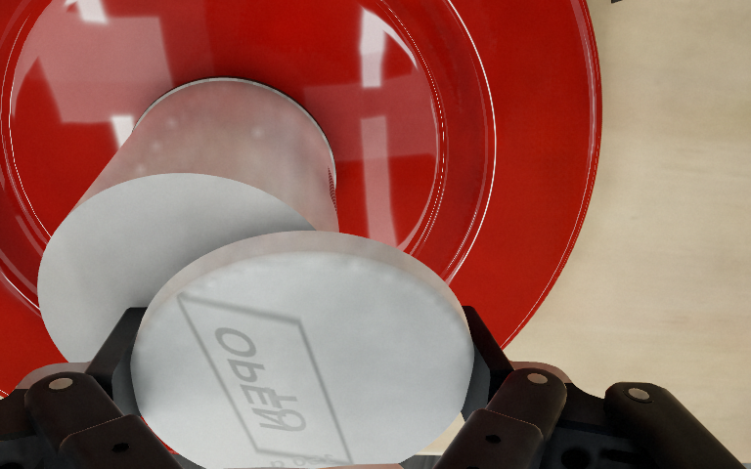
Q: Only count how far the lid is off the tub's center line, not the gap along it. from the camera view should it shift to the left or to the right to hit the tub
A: to the left

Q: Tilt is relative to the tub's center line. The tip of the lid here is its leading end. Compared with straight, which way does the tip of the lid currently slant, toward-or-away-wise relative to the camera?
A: Toward the camera

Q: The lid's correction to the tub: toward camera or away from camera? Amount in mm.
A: Toward camera, 5 mm.
